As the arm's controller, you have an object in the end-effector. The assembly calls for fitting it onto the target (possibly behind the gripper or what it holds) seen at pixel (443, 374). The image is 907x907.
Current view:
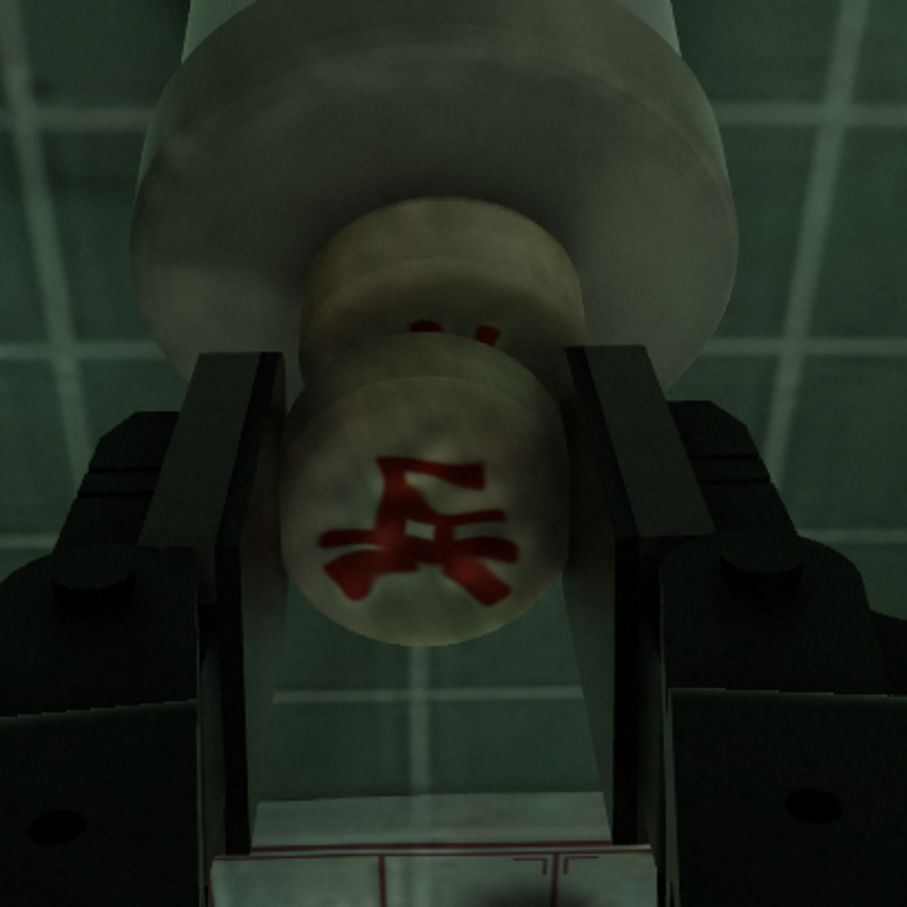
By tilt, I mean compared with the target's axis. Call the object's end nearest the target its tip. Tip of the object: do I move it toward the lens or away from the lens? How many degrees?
Toward the lens, 19°

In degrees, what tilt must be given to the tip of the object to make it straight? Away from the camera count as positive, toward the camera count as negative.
-19°

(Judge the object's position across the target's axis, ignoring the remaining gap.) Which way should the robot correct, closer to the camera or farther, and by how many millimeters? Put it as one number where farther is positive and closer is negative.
-4 mm

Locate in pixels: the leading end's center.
x=423, y=456

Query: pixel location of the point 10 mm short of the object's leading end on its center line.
x=425, y=523

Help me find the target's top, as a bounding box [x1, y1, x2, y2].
[298, 272, 584, 466]

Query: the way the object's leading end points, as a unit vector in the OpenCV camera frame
[-0.03, -0.31, 0.95]

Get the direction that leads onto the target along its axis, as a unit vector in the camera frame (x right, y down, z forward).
[-0.02, -0.60, 0.80]

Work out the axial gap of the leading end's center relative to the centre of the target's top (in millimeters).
5

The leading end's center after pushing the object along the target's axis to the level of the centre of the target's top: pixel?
x=423, y=409
